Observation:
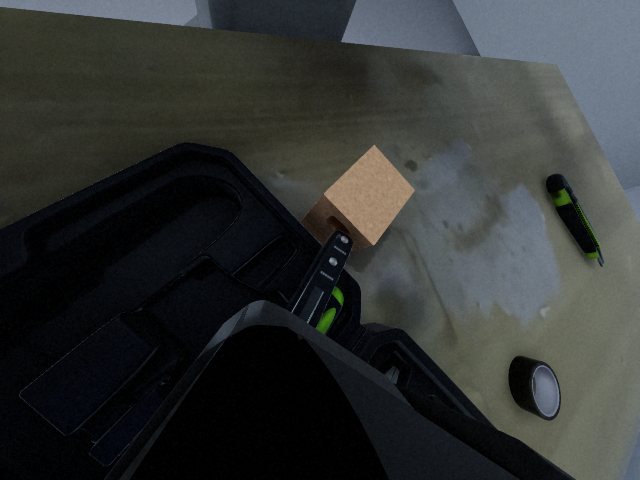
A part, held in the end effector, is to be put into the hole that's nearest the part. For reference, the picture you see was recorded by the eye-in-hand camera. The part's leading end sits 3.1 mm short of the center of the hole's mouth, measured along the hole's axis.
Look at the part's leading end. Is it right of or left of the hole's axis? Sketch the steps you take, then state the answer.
Leading end at (343, 234), hole at (338, 227)
Gap along the axis ≈ 3.1 mm
Pushed straight in, it lands at (346, 231)
Its miss has a component of 8.7 px right
Scale that way ≈ 1.61 px/mm
Offset = 8.7 / 1.61 = 5.4 mm
So: Right

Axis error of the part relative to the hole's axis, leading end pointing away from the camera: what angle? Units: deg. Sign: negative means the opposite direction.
-2

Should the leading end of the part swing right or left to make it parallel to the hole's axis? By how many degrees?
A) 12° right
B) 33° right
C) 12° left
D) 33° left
A

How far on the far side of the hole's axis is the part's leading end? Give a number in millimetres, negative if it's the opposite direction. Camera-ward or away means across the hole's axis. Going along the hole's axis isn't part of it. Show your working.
Leading end at (343, 234), hole at (338, 227)
Gap along the axis ≈ 3.1 mm
Pushed straight in, it lands at (346, 231)
Its miss has a component of 2.6 px toward the camera
Scale that way ≈ 0.78 px/mm
Offset = 2.6 / 0.78 = 3.3 mm
So: -3.3

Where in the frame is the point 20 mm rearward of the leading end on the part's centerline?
(329, 262)

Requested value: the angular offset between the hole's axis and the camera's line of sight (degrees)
62

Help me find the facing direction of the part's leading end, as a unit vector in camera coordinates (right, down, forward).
[0.47, -0.81, 0.35]
